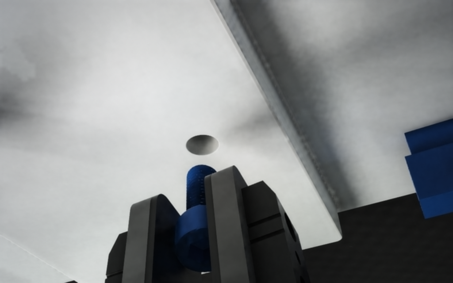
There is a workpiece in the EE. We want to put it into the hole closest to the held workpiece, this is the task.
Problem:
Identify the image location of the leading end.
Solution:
[202, 176]

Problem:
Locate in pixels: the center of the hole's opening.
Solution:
[202, 145]

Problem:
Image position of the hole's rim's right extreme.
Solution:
[218, 145]

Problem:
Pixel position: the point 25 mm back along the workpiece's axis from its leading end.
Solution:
[204, 241]

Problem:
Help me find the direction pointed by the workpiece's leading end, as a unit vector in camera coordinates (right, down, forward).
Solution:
[-0.06, -0.51, 0.86]

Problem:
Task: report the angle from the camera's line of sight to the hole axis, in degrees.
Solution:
51°

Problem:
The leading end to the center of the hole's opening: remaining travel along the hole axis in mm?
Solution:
12.8 mm

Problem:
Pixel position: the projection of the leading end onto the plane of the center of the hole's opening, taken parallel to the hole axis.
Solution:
[201, 138]

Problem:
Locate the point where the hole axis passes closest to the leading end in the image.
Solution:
[203, 183]

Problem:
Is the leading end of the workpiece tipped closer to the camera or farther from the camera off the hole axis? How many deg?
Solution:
Farther, 20°

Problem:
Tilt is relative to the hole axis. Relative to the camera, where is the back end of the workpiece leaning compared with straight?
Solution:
Toward the camera

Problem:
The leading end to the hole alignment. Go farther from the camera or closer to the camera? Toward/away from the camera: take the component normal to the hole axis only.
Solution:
Farther

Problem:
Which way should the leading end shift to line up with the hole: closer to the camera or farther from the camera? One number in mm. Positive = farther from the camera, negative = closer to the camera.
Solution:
3.1

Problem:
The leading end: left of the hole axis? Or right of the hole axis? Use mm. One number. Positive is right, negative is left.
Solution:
-0.4

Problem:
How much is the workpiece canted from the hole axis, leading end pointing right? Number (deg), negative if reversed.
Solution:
0
